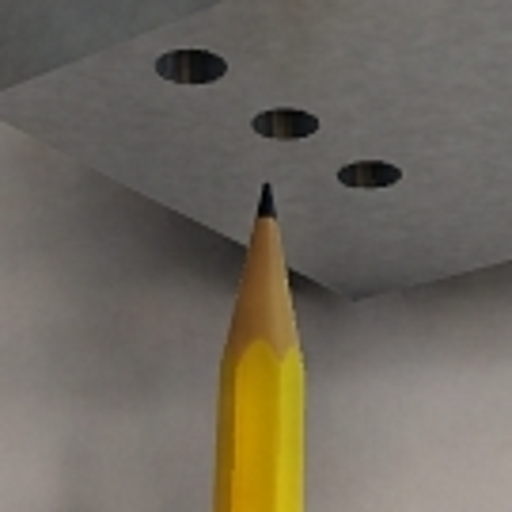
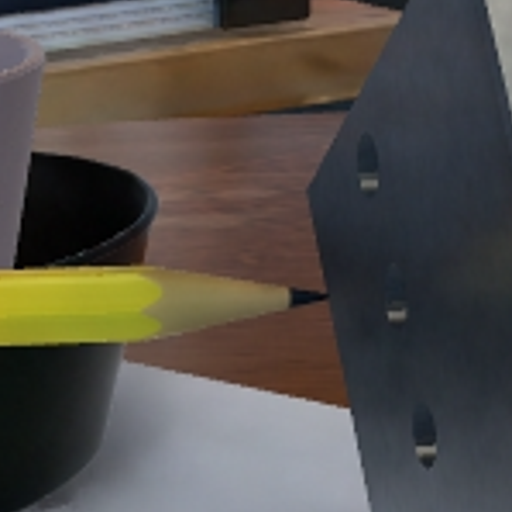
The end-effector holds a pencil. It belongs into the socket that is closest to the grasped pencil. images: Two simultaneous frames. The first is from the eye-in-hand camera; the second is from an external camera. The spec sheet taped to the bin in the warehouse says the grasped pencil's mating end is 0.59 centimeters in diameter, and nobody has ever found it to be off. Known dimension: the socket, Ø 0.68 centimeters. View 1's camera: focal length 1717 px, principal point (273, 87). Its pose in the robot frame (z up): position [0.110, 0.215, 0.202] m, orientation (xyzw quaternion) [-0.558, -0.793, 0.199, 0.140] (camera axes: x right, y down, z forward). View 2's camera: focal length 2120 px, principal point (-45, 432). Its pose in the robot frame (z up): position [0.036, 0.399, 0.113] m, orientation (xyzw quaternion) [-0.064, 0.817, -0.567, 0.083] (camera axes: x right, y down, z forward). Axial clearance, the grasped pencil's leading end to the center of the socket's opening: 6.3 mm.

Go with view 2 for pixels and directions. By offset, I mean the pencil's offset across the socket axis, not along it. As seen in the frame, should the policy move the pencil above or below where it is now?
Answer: Below

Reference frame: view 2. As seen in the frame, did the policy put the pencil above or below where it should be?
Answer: Above

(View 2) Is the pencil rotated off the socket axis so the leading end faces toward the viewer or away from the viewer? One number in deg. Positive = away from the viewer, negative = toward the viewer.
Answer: 0

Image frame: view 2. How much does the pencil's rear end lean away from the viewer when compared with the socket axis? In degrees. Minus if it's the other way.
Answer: 0

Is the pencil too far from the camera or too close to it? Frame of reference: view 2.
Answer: Too far from the camera, by 1.6 mm.

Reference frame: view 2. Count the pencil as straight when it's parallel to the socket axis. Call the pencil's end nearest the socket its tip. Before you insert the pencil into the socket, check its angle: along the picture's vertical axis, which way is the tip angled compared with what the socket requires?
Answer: Down

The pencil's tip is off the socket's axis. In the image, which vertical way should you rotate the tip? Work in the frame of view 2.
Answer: Up
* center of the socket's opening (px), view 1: (285, 124)
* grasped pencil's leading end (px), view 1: (267, 181)
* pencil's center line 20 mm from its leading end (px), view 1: (261, 376)
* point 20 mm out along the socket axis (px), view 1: (284, 316)
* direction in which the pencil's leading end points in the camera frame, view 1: [0.03, -0.85, 0.53]
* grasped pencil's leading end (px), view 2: (329, 296)
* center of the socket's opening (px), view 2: (395, 297)
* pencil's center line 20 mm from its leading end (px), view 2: (135, 303)
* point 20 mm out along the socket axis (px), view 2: (201, 317)
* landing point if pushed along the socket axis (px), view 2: (390, 290)
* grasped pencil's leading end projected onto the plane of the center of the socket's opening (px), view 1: (267, 123)
